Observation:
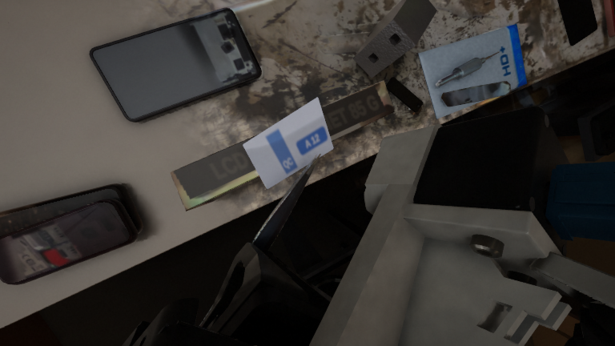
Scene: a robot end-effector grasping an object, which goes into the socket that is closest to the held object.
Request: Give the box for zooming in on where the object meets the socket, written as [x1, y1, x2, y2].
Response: [220, 0, 480, 260]
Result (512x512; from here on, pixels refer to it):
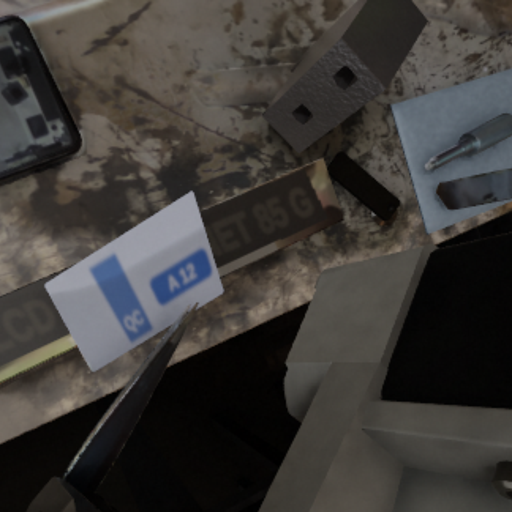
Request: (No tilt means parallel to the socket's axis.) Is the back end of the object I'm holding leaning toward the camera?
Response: No.
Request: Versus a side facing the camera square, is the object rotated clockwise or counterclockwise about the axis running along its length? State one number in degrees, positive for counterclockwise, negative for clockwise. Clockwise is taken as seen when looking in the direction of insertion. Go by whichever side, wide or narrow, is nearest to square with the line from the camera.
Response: -17
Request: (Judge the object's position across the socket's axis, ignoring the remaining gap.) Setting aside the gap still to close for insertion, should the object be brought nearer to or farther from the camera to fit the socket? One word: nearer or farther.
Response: farther
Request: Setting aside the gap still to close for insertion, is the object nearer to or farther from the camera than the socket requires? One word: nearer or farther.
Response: nearer
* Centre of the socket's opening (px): x=344, y=78
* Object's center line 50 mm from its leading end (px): x=119, y=420
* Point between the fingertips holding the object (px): x=67, y=500
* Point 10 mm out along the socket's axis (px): x=335, y=91
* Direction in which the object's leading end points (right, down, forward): [0.52, -0.82, 0.24]
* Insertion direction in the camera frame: [0.53, -0.80, 0.30]
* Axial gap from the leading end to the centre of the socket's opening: 140.5 mm
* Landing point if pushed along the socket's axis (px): x=351, y=67
